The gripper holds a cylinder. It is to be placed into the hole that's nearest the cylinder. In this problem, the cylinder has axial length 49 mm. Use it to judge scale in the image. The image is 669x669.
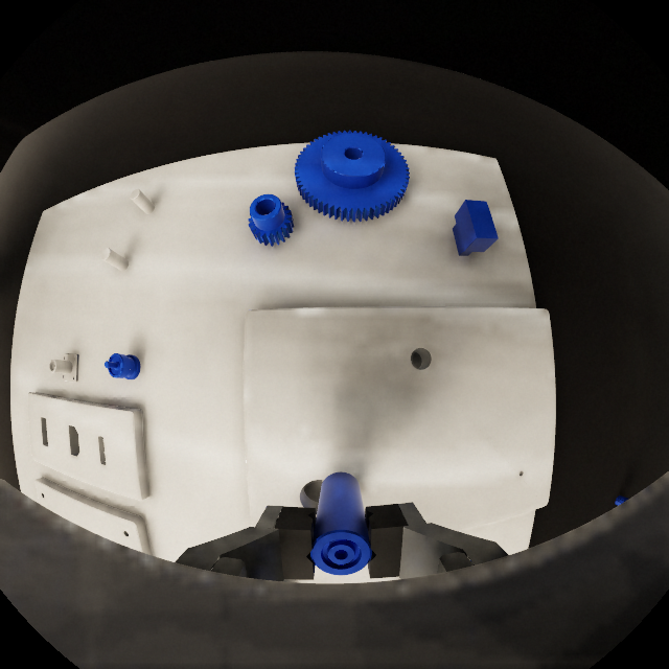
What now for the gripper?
Move the cylinder 8 mm left and 5 mm farther from the camera. Then guide it straight in.
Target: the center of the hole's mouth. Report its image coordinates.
[319, 497]
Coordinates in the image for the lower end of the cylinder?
[340, 489]
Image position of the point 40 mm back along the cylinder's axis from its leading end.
[341, 537]
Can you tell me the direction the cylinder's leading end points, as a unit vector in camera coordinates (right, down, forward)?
[0.02, 0.14, 0.99]
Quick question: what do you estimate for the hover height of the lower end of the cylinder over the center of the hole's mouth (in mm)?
0 mm
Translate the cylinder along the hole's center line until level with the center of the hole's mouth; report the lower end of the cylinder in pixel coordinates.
[340, 488]
